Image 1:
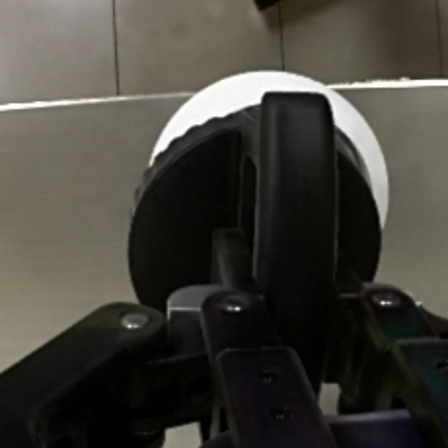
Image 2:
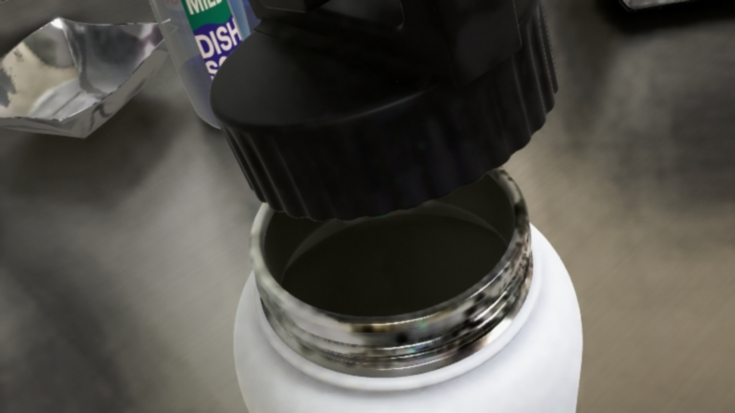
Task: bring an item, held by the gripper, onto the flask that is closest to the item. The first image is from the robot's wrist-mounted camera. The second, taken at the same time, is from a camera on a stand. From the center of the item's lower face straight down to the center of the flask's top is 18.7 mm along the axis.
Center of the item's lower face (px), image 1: (246, 229)
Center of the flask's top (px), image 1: (276, 205)
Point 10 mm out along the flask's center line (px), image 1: (279, 208)
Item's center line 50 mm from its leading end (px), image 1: (283, 295)
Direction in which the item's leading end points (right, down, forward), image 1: [-0.07, -0.21, 0.98]
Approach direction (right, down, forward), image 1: [0.05, -0.05, 1.00]
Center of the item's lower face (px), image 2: (396, 118)
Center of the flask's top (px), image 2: (384, 214)
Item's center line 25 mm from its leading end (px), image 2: (356, 13)
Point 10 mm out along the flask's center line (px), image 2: (378, 180)
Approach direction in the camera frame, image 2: [0.14, 0.74, 0.65]
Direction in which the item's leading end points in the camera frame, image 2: [0.34, 0.74, 0.58]
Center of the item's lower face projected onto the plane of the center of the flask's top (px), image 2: (405, 184)
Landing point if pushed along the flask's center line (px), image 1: (244, 220)
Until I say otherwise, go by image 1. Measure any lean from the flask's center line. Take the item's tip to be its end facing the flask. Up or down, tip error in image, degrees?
Up 9°
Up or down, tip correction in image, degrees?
Down 9°
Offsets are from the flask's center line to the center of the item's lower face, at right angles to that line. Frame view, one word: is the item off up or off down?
down
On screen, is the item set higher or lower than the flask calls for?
lower
